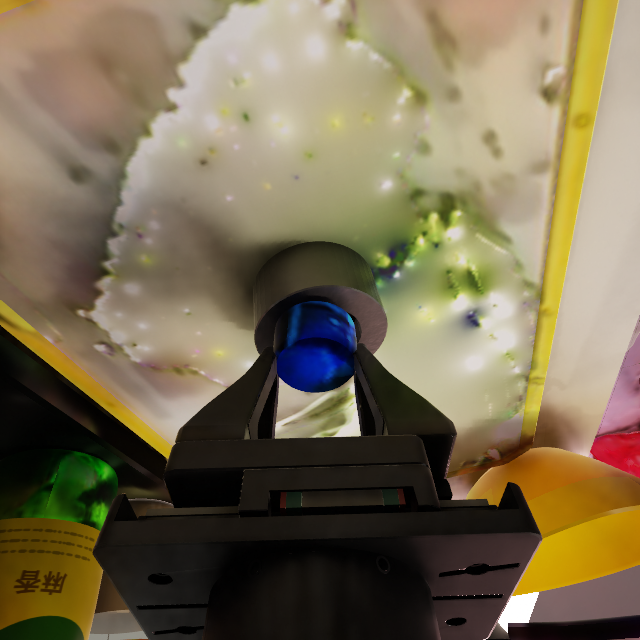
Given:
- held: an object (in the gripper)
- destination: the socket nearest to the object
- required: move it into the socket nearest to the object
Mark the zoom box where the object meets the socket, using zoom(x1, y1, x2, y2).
zoom(220, 200, 400, 380)
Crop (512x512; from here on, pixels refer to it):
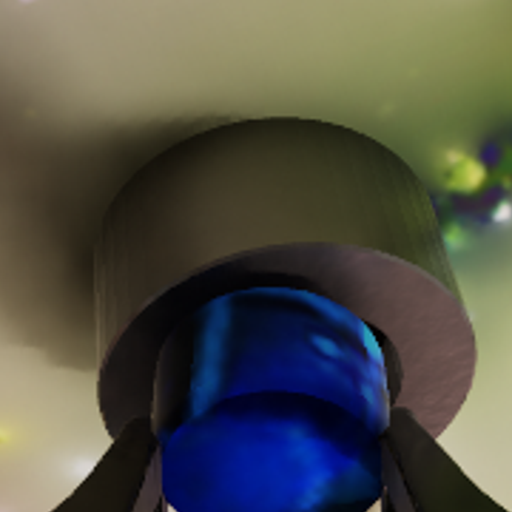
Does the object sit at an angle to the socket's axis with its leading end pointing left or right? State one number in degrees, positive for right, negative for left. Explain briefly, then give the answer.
Leading end at [270, 378]
20 mm back along its center line: [272, 466]
If it were straight, that would be at [286, 475]
The difference has a component of 12.5 px left
At about 6.66 px/mm, that's 12.5 / 6.66 = 1.9 mm
Its rear end leans asin(1.9 / 20) = 5° that way, so its leading end points right
Final answer: 5
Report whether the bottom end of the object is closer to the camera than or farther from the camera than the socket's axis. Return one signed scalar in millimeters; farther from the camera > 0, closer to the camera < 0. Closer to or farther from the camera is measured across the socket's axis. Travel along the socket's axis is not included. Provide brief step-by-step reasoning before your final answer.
Leading end at [270, 378], socket at [290, 389]
Gap along the axis ≈ 5.7 mm
Pushed straight in, it lands at [266, 353]
Its miss has a component of 40.0 px closer to the camera
Scale that way ≈ 4.03 px/mm
Offset = 40.0 / 4.03 = 9.9 mm
Final answer: -9.9
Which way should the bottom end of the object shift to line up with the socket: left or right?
right
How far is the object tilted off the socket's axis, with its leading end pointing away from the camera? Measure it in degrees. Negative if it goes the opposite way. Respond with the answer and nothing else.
7
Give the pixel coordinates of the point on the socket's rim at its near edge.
[277, 309]
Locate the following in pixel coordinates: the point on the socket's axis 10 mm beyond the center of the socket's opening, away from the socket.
[298, 434]
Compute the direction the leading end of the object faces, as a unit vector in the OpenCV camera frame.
[-0.02, -0.64, 0.77]
